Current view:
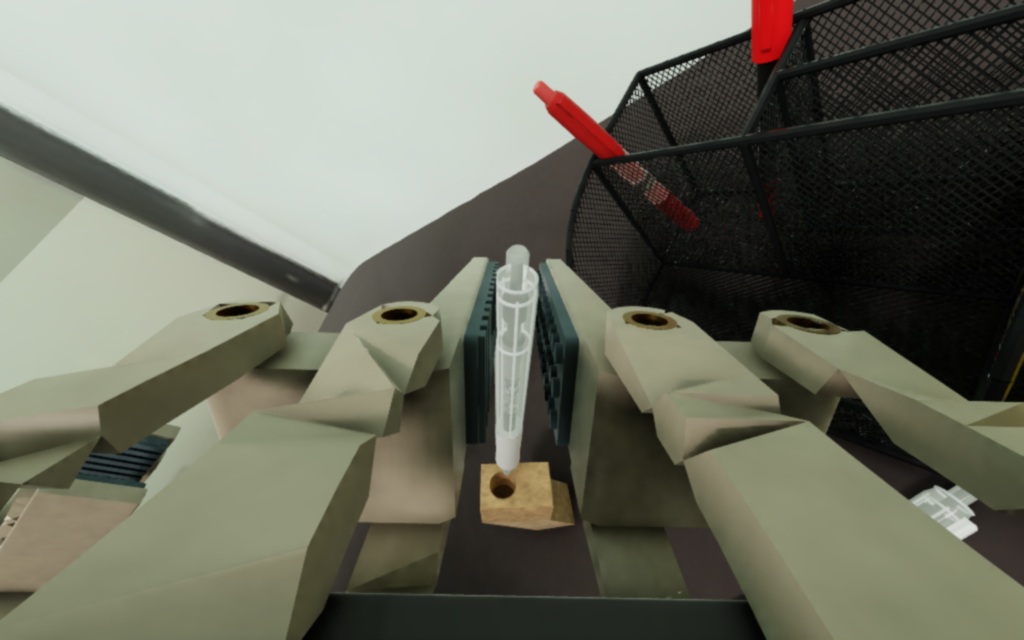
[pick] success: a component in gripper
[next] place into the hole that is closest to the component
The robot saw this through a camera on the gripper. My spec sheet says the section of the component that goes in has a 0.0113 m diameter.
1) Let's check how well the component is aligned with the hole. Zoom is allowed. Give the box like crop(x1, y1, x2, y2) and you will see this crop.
crop(450, 400, 550, 500)
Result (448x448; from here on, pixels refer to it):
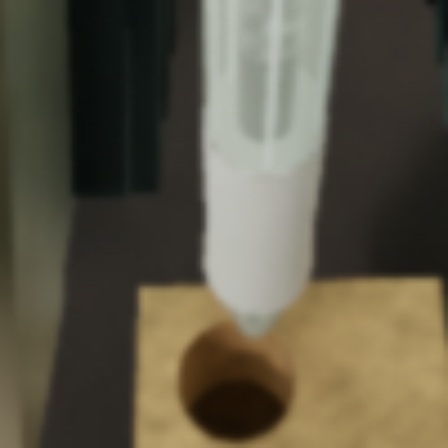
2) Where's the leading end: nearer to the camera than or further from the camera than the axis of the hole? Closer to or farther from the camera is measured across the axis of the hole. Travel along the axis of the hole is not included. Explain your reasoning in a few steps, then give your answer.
Leading end at (254, 319), hole at (236, 379)
Gap along the axis ≈ 1.0 mm
Pushed straight in, it lands at (254, 323)
Its miss has a component of 56.4 px further from the camera
Scale that way ≈ 8.7 px/mm
Offset = 56.4 / 8.7 = 6.5 mm
Final answer: Further
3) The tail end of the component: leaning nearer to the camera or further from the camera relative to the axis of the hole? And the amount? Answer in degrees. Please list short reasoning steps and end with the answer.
If it were straight, the component would be seen about 22° from end-on
It's seen about 18° from end-on
Its tail end leans 22 - 18 = 4° nearer to the camera, so its leading end points further from the camera
Final answer: 4° nearer
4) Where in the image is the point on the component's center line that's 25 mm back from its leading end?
(259, 239)
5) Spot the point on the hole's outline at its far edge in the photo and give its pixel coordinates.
(236, 320)
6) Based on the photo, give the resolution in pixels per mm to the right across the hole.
8.6
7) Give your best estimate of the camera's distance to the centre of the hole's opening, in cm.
20.4 cm
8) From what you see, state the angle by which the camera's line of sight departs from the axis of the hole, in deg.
20
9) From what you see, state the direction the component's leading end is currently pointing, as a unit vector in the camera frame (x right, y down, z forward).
[-0.03, 0.66, 0.75]
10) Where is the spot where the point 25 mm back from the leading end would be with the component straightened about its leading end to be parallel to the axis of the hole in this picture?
(255, 223)
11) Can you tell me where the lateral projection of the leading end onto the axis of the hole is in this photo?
(236, 376)
